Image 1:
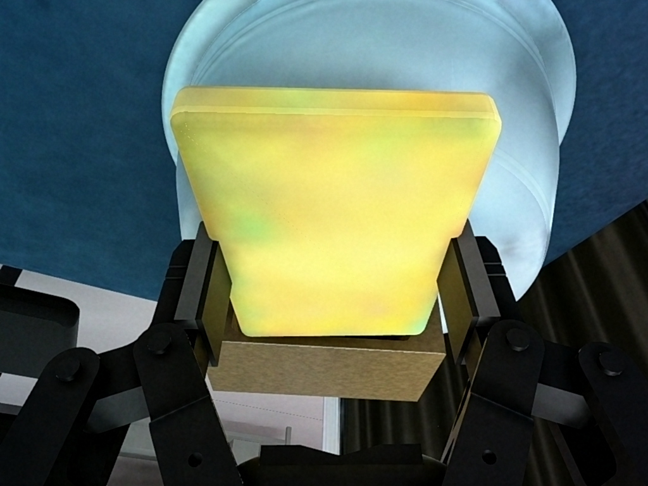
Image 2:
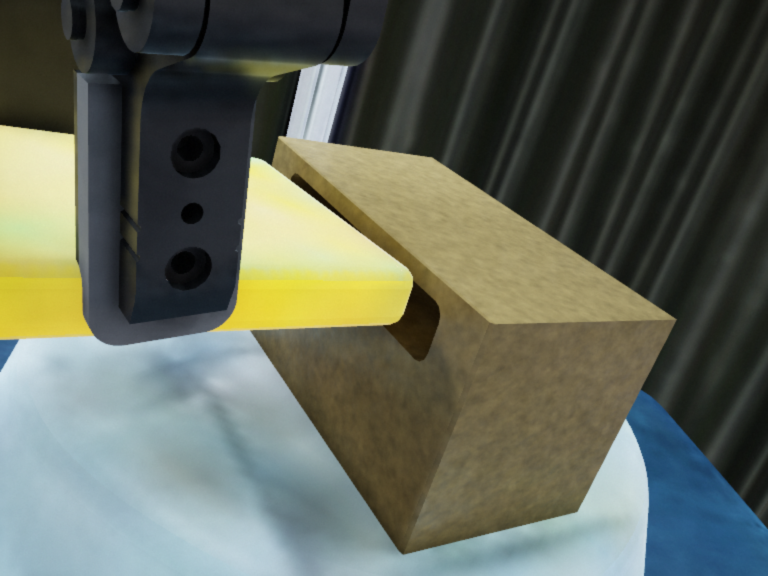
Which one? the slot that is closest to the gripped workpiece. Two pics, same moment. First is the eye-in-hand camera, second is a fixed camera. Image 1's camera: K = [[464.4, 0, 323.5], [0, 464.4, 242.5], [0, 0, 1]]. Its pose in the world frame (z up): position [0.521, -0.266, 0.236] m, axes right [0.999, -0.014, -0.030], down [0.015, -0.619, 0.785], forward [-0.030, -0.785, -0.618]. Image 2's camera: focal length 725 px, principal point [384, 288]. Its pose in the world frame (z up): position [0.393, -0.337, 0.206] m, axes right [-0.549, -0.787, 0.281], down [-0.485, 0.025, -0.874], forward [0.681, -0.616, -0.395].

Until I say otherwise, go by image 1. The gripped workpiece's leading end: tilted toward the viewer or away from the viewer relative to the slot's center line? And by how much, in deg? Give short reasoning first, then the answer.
If it were straight, the gripped workpiece would be seen about 28° from end-on
It's seen about 27° from end-on
Its back end leans 28 - 27 = 1° toward the viewer, so its leading end points away from the viewer
Answer: Away, 1 degree

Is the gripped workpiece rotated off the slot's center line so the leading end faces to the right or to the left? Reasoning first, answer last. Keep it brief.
Leading end at [332, 324]
50 mm back along its center line: [334, 250]
If it were straight, that would be at [343, 246]
The difference has a component of 9.1 px to the left
At about 3.25 px/mm, that's 9.1 / 3.25 = 2.8 mm
Its back end leans asin(2.8 / 50) = 3° that way, so its leading end points to the right
Answer: Right

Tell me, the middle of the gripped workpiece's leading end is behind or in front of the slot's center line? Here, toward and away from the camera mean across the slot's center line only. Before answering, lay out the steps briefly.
Image 1: leading end at [332, 324], slot at [322, 321]
Image 2: leading end at [326, 231], slot at [348, 254]
Let g be the gap along the axis, d the offset away from image 1's camera, and s the offset to the right in image 1
s ≈ 4.2 mm
In image 1 it looks -0.7 mm out along the axis: 0.48 g + 0.88 d - 0.02 s = -0.7
In image 2 it looks 5.2 mm out along the axis: 0.85 g + 0.27 d + 0.45 s = 5.2
Solving: g = 5.0 mm, d = -3.4 mm
Answer: In front

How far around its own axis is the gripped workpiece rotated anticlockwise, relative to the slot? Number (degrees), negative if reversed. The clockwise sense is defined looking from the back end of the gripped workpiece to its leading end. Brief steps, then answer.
Across its leading end, its midline runs from [245, 324] to [418, 323]
Matched to the slot, that would run from [245, 321] to [419, 326]
So it's rolled about 2° anticlockwise
Answer: 2
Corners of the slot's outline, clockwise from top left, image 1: [235, 301], [408, 311], [411, 341], [230, 331]
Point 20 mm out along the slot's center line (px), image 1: [324, 295]
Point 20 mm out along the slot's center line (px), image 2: [269, 251]
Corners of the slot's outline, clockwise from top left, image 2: [292, 169], [444, 308], [422, 367], [281, 216]
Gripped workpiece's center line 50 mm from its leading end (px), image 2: [102, 216]
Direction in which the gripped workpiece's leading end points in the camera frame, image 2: [0.79, 0.01, 0.62]
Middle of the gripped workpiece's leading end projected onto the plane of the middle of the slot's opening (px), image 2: [345, 232]
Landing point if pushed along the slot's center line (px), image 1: [331, 330]
